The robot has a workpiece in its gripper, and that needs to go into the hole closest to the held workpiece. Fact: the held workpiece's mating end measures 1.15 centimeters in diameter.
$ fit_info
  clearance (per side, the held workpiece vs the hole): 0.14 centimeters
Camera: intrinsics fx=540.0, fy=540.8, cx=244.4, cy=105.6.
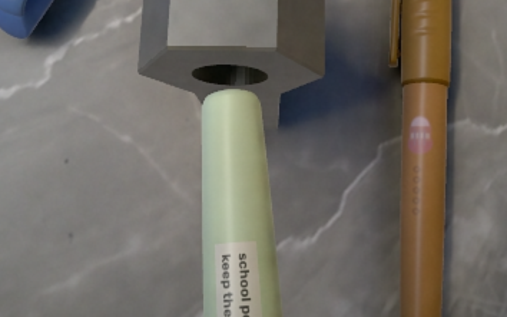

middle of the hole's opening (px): (229, 75)
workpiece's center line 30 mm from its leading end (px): (241, 286)
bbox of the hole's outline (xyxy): [191, 64, 268, 85]
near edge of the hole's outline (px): (230, 64)
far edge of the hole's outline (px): (229, 85)
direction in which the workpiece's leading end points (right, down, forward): [-0.06, -0.93, 0.36]
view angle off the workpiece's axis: 68°
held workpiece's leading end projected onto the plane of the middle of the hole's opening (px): (232, 60)
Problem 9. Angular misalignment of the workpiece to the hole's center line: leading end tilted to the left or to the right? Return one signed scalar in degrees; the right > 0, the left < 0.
-5
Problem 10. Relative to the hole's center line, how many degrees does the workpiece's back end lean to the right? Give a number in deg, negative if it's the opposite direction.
5
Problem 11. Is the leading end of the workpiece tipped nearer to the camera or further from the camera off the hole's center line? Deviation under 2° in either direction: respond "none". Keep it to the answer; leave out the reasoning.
further
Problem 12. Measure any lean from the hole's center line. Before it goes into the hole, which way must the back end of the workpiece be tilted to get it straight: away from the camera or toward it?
The back end must be tilted 9° away from the camera.
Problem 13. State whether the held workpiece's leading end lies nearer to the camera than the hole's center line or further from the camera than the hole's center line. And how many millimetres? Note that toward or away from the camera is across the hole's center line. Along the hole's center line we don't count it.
nearer, 9.9 mm
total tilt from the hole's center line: 10°
